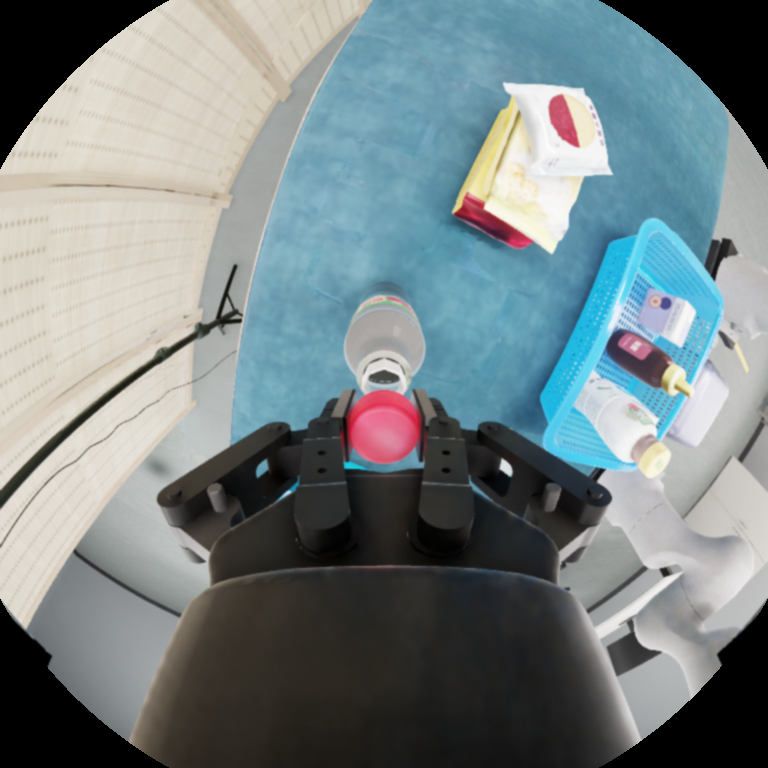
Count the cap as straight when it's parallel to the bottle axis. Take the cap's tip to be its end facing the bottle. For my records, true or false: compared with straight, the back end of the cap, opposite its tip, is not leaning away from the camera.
True

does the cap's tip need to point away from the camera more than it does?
no

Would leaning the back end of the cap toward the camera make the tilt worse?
Yes
